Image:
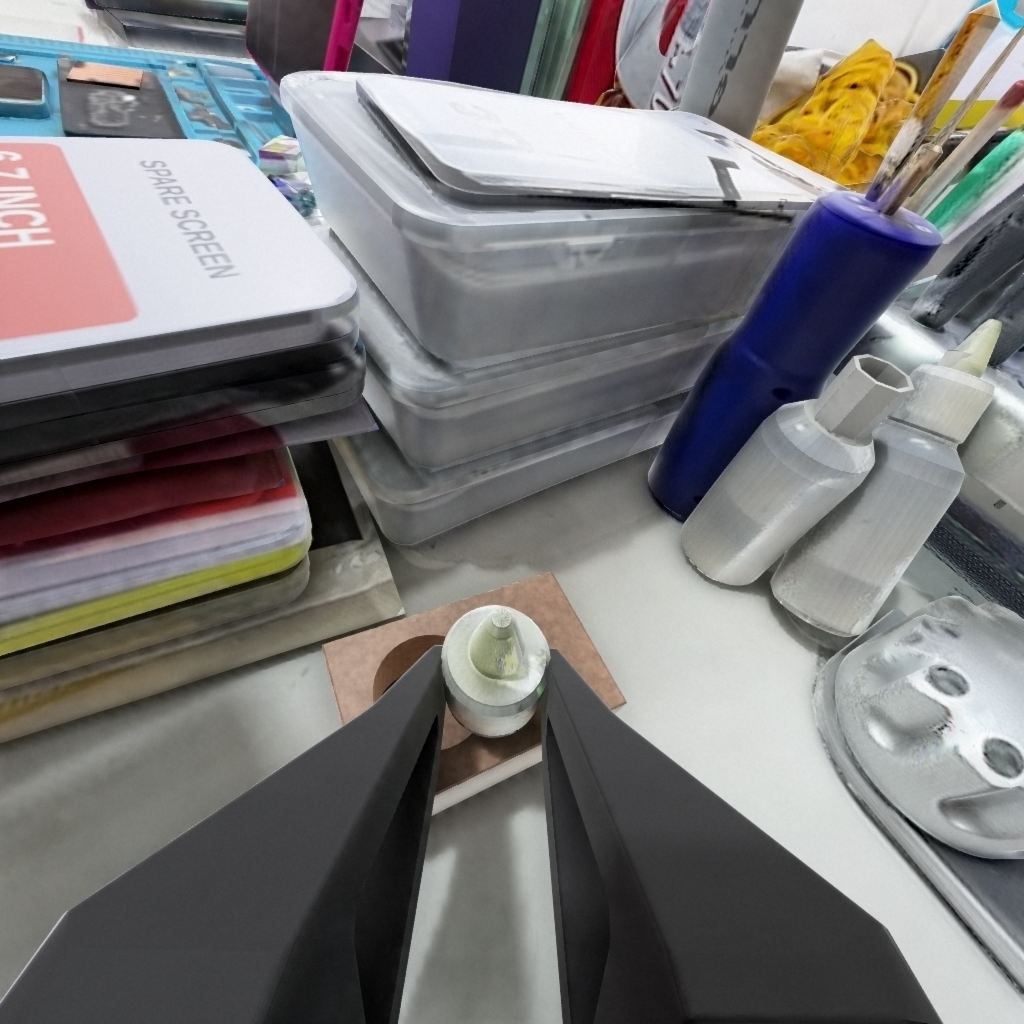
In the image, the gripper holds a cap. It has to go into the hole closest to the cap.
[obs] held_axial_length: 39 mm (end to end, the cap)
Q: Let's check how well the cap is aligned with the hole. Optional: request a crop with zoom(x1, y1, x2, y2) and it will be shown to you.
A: zoom(310, 510, 640, 840)
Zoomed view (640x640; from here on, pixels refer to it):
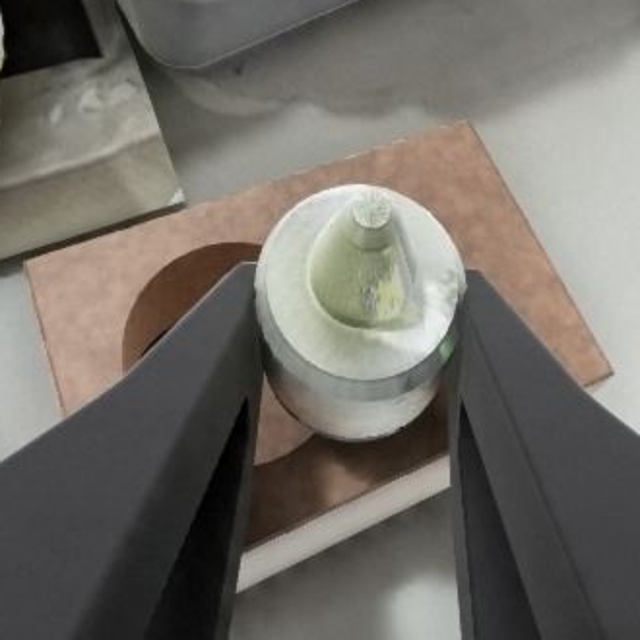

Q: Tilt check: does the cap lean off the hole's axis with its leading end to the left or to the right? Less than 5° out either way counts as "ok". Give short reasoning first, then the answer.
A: Leading end at (352, 342)
30 mm back along its center line: (360, 244)
If it were straight, that would be at (404, 232)
The difference has a component of 38.9 px to the left
At about 10.39 px/mm, that's 38.9 / 10.39 = 3.7 mm
Its rear end leans asin(3.7 / 30) = 7° that way, so its leading end points to the right
=> right

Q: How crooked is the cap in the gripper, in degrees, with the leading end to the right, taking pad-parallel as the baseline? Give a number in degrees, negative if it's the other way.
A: -1

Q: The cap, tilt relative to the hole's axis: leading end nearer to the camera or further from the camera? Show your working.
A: If it were straight, the cap would be seen about 22° from end-on
It's seen about 17° from end-on
Its rear end leans 22 - 17 = 5° nearer to the camera, so its leading end points further from the camera
=> further

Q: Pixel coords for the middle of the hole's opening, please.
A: (235, 347)

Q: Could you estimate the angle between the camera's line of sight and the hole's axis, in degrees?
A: 20°

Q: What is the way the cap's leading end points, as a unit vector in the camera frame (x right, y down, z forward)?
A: [-0.06, 0.59, 0.80]

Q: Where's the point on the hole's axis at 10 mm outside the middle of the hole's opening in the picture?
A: (242, 316)

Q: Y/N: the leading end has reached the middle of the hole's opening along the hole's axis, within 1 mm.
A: no

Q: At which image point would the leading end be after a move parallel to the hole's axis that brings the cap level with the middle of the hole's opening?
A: (343, 363)
